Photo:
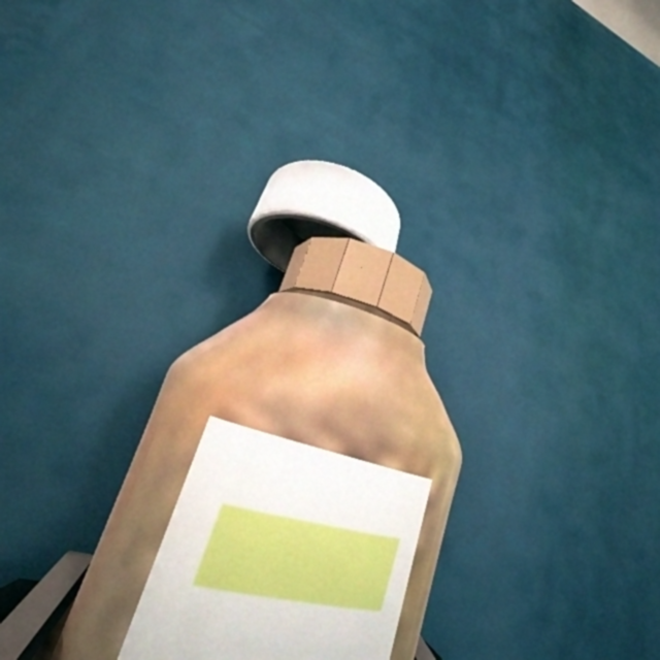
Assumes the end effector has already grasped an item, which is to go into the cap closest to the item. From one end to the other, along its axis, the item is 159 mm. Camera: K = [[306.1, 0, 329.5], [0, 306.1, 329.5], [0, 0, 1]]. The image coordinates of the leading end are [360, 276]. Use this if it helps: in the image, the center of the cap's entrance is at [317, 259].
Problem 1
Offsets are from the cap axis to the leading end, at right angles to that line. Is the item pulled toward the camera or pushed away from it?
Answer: pulled

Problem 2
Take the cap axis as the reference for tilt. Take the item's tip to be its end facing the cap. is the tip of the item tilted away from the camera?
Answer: no

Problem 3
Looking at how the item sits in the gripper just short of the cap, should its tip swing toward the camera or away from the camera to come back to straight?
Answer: Its tip should swing 3° away from the camera.
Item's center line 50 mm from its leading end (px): [296, 476]
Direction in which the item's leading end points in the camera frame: [0.31, -0.93, 0.19]
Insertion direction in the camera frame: [0.28, -0.93, 0.24]
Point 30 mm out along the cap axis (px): [284, 360]
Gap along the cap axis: 4.8 mm
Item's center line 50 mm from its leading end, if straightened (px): [301, 481]
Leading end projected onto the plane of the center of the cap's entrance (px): [365, 259]
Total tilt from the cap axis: 3 degrees
